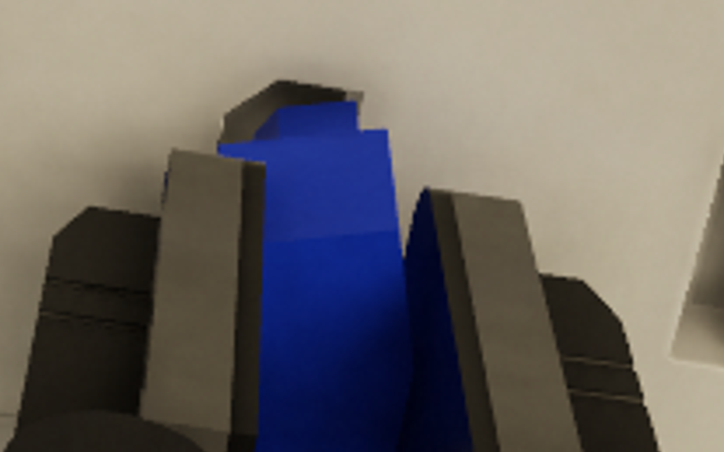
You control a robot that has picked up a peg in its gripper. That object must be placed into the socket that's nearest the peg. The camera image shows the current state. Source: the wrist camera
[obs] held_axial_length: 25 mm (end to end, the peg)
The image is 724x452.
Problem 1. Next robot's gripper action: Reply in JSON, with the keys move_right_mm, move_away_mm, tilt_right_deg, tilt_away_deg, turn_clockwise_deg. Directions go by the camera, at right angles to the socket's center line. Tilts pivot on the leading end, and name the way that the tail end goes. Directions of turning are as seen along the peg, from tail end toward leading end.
{"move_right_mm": -2.9, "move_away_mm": -0.5, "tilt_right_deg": -1, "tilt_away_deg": 1, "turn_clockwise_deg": 0}
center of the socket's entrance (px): (276, 190)
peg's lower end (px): (314, 201)
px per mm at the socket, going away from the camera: 11.4
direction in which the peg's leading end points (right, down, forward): [-0.02, -0.39, 0.92]
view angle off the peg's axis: 27°
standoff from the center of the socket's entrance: 1.0 mm
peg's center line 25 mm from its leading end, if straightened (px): (318, 376)
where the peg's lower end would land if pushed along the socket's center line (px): (314, 195)
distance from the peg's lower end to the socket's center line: 3.0 mm
